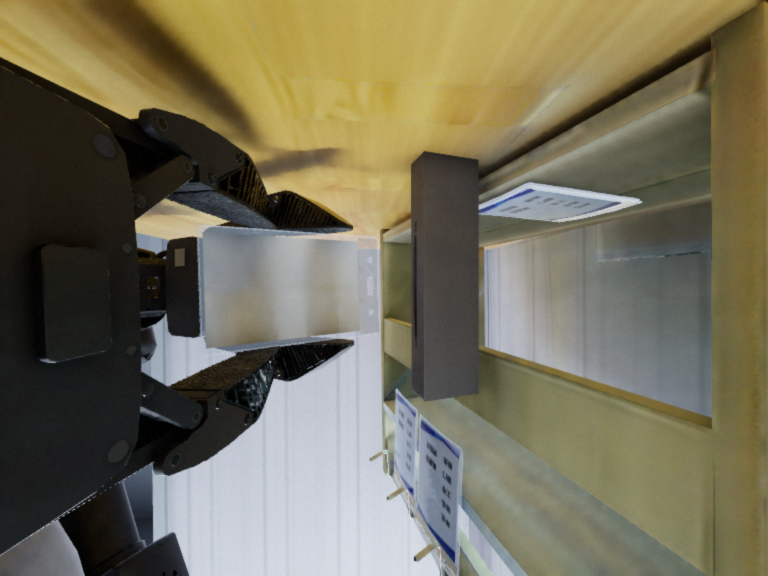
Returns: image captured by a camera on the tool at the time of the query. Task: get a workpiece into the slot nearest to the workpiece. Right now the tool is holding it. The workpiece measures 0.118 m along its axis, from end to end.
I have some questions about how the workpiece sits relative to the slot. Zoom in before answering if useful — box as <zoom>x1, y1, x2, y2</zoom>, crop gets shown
<zoom>90, 130, 460, 500</zoom>
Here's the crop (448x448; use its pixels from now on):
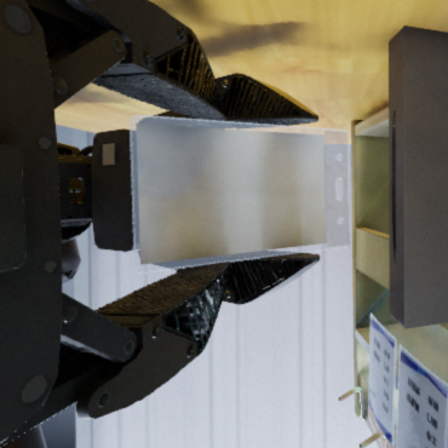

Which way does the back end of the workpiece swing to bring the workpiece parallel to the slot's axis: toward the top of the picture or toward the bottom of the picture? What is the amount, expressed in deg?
1 deg up

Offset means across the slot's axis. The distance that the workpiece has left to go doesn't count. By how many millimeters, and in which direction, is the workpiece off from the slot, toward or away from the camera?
21.5 mm away from the camera

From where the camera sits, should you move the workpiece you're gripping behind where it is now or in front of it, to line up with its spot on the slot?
In front

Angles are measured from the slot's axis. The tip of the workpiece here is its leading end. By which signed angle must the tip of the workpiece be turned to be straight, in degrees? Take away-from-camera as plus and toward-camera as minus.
-12°

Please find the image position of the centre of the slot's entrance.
(393, 187)

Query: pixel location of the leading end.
(349, 188)

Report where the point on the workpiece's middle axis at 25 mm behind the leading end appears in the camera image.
(313, 189)

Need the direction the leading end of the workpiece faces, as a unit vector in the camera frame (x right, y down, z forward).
[0.86, -0.03, 0.51]

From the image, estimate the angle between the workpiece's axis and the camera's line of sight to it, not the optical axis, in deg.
60

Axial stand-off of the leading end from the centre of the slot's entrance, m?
0.0210 m

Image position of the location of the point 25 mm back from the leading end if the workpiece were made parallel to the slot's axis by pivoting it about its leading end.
(311, 188)

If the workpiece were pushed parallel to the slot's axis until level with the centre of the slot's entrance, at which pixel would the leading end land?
(379, 188)

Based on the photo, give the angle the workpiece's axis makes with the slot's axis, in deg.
12
